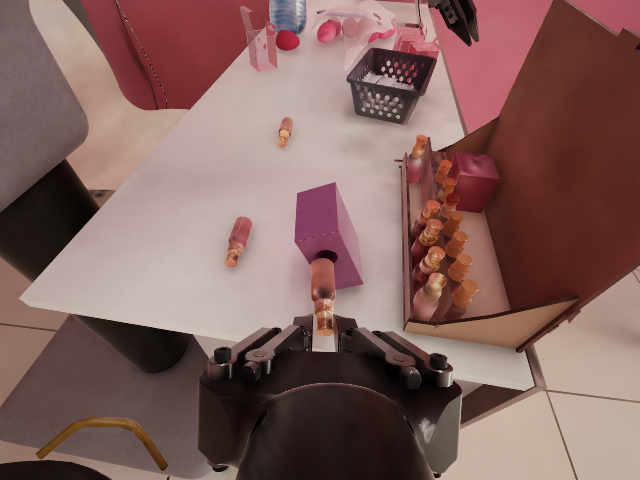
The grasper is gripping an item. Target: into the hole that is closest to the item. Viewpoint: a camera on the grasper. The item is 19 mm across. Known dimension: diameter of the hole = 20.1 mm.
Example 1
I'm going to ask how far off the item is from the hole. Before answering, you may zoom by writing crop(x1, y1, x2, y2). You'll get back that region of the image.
crop(260, 230, 390, 360)
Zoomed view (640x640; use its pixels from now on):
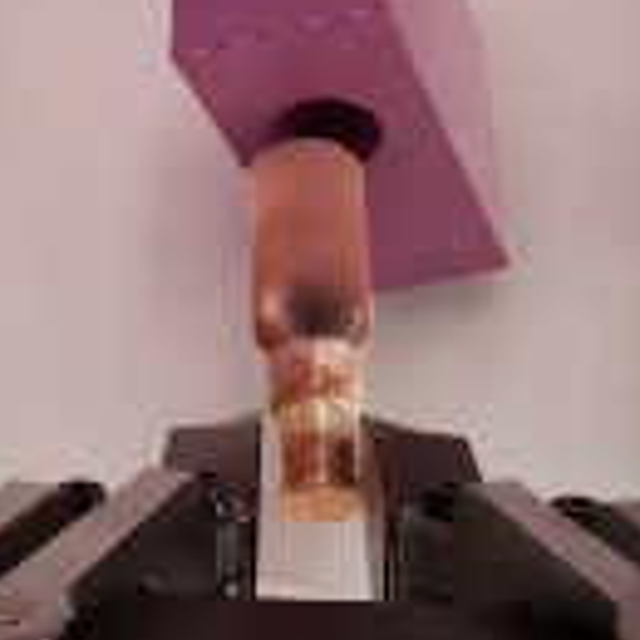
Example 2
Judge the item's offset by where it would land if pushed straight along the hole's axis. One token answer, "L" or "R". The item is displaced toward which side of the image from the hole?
L
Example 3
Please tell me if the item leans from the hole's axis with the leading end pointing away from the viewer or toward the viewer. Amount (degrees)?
1° toward
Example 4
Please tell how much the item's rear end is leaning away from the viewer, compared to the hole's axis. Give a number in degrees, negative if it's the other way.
+1
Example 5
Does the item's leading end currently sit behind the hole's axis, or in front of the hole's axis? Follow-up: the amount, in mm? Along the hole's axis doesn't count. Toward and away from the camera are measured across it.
1.7 mm behind
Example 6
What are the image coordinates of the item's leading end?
(305, 167)
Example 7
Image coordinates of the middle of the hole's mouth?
(324, 136)
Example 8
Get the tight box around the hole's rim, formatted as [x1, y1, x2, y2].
[265, 99, 383, 171]
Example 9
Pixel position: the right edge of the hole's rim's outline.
(385, 134)
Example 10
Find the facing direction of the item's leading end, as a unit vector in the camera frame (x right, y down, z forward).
[-0.03, -0.77, 0.64]
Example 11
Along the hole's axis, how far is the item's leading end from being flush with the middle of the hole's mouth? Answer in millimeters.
5.0 mm
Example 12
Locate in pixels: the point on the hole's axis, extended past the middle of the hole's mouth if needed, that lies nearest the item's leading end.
(325, 160)
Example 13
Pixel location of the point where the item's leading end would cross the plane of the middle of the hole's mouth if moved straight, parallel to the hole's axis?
(304, 142)
